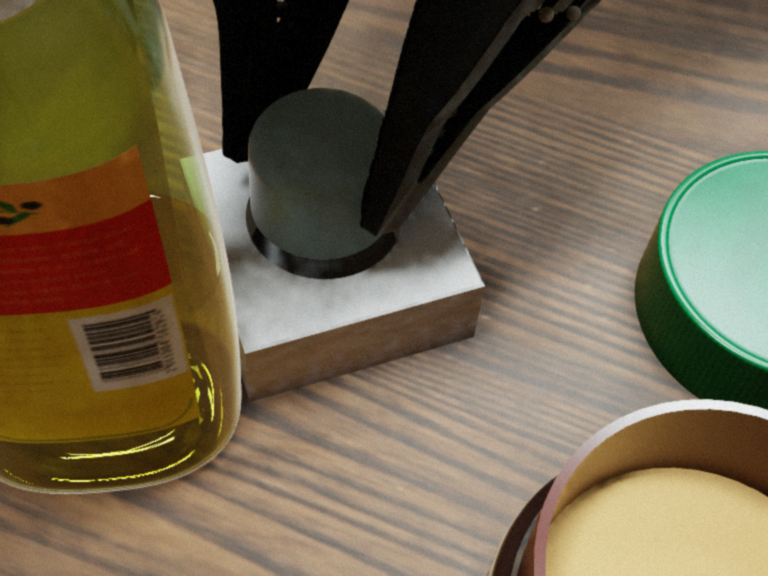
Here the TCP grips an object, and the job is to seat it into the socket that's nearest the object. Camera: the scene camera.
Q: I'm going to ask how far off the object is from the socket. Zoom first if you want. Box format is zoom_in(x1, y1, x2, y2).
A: zoom_in(180, 60, 450, 330)
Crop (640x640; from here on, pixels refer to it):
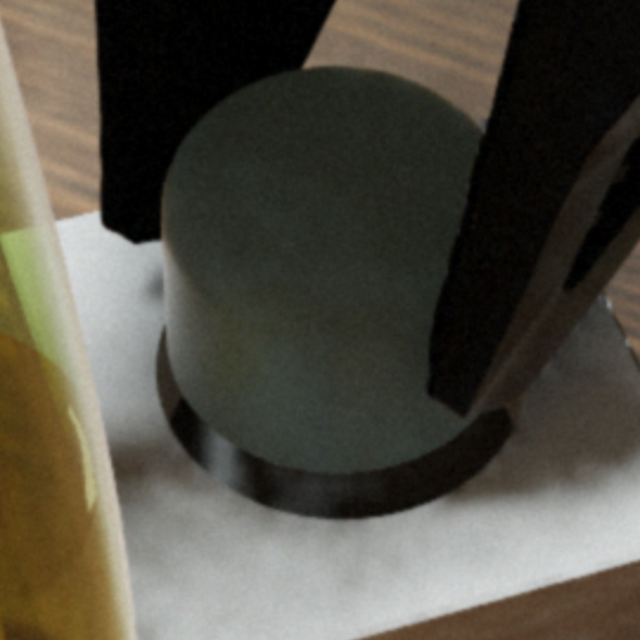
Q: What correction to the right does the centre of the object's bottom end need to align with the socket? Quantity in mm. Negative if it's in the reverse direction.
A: 0.4
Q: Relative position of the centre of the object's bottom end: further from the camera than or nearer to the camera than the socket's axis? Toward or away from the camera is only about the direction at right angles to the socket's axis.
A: Further
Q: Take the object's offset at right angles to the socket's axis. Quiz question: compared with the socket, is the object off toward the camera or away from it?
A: Away from it
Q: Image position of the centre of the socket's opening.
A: x=342, y=365
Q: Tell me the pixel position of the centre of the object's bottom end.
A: x=338, y=336
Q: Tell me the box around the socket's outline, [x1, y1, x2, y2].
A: [156, 222, 527, 519]
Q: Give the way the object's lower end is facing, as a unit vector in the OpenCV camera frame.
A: [-0.05, 0.56, 0.82]
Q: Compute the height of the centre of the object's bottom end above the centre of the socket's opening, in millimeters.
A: 1.8 mm
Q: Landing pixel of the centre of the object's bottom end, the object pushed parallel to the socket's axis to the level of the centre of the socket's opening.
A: x=338, y=346
